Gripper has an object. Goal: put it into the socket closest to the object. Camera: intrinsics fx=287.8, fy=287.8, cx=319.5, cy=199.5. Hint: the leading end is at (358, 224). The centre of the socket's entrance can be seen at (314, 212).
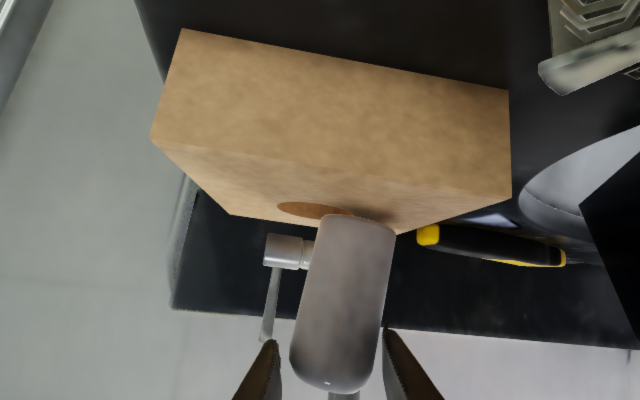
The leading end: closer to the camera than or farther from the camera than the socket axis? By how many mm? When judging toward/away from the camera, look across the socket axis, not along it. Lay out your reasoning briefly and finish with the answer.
Leading end at (358, 224), socket at (314, 212)
Gap along the axis ≈ 2.7 mm
Pushed straight in, it lands at (359, 217)
Its miss has a component of 0.5 px closer to the camera
Scale that way ≈ 0.53 px/mm
Offset = 0.5 / 0.53 = 0.9 mm
Final answer: 0.9 mm closer

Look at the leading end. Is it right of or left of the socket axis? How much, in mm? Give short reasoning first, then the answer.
Leading end at (358, 224), socket at (314, 212)
Gap along the axis ≈ 2.7 mm
Pushed straight in, it lands at (359, 217)
Its miss has a component of 44.4 px right
Scale that way ≈ 2.6 px/mm
Offset = 44.4 / 2.6 = 17.1 mm
Final answer: 17.1 mm right

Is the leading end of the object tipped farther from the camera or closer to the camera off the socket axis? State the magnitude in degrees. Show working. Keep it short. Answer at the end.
Leading end at (358, 224)
50 mm back along its center line: (328, 366)
If it were straight, that would be at (343, 369)
The difference has a component of 0.2 px closer to the camera
At about 0.93 px/mm, that's 0.2 / 0.93 = 0.2 mm
Its back end leans asin(0.2 / 50) = 0° that way
Final answer: 0°

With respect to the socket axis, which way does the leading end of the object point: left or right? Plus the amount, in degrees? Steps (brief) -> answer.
Leading end at (358, 224)
50 mm back along its center line: (328, 366)
If it were straight, that would be at (343, 369)
The difference has a component of 15.8 px left
At about 2.98 px/mm, that's 15.8 / 2.98 = 5.3 mm
Its back end leans asin(5.3 / 50) = 6° that way, so its leading end points right
Final answer: 6° right
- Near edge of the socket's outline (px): (312, 202)
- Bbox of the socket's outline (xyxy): [276, 201, 353, 220]
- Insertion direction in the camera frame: [0.13, -0.96, 0.25]
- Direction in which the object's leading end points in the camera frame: [0.24, -0.94, 0.24]
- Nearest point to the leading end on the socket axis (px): (314, 219)
